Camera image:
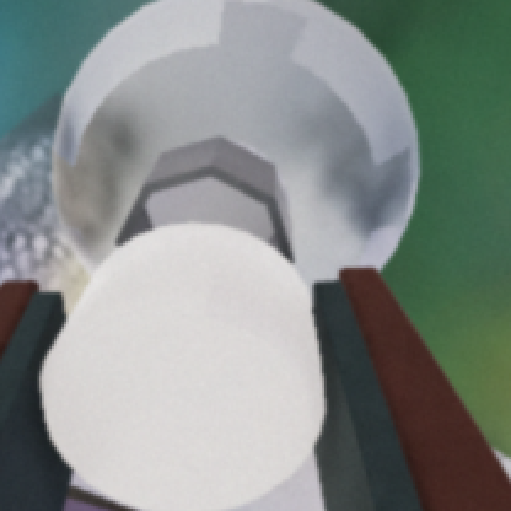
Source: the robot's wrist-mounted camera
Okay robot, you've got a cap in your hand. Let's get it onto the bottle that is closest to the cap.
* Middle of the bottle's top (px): [205, 251]
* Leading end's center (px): [196, 331]
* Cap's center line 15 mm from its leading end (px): [191, 410]
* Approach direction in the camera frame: [0.11, -0.35, 0.93]
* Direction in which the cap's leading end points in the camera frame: [0.04, -0.37, 0.93]
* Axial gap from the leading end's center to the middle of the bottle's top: 11.2 mm
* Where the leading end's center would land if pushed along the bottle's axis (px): [205, 288]
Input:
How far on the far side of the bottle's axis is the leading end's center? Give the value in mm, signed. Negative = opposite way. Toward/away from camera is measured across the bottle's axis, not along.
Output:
+5.3
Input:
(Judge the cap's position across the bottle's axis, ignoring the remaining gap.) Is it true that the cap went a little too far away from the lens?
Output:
Yes
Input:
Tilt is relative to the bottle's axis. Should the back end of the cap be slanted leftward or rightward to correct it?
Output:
It should be slanted leftward.
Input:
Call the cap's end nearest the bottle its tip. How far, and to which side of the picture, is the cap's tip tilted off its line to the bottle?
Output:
4° to the left
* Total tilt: 4°
